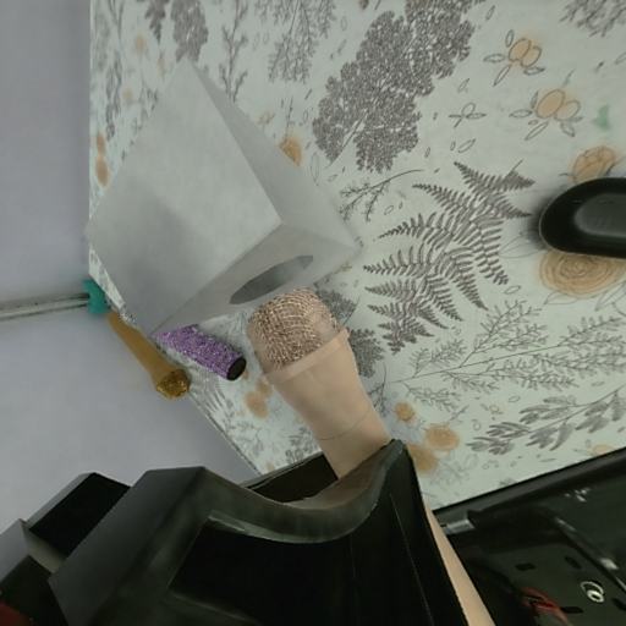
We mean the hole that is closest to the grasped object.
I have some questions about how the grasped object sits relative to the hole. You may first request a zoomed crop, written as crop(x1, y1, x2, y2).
crop(120, 220, 410, 510)
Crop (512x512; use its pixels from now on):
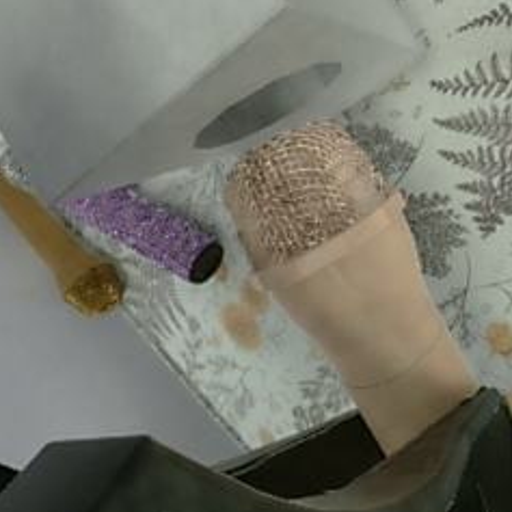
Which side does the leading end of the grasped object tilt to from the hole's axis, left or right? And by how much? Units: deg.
0°
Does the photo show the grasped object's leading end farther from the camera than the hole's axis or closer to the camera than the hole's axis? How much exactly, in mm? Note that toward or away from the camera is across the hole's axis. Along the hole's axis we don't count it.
Unclear from this view: probably between 11.0 mm closer and 2.0 mm farther. I'd look again from closer, or from another side.
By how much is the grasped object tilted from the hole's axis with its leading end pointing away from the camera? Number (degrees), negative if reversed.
-1
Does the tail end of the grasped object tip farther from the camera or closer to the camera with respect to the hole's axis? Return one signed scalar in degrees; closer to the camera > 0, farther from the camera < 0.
-1
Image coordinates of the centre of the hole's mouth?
(271, 108)
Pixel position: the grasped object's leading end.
(272, 138)
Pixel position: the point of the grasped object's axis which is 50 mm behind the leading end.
(354, 281)
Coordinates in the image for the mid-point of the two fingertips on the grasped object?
(426, 387)
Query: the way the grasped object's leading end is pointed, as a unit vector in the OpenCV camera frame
[-0.50, -0.87, -0.01]
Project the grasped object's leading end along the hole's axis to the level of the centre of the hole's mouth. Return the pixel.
(257, 112)
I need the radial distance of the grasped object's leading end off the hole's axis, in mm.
6.1 mm
